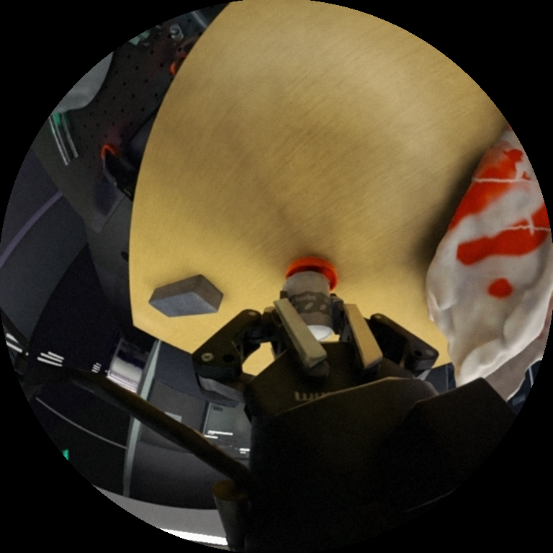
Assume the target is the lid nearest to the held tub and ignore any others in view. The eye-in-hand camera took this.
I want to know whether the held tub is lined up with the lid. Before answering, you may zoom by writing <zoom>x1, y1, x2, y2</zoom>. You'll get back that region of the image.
<zoom>250, 240, 370, 360</zoom>
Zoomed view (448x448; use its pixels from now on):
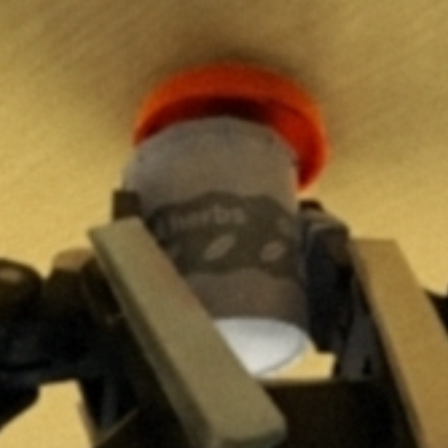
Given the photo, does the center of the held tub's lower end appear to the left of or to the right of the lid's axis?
left
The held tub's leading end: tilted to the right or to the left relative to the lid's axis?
left
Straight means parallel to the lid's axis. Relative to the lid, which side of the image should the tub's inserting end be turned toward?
Right
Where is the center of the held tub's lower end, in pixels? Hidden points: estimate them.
(210, 176)
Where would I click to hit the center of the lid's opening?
(229, 157)
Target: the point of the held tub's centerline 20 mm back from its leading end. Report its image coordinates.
(217, 242)
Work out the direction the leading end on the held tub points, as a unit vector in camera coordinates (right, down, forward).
[0.01, -0.75, 0.66]
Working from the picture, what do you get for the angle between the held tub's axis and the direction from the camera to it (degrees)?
52.5 degrees
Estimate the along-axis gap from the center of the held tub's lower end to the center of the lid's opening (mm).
8.1 mm
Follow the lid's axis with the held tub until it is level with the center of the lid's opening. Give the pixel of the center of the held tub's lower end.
(211, 152)
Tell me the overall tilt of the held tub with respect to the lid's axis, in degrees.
7.8 degrees
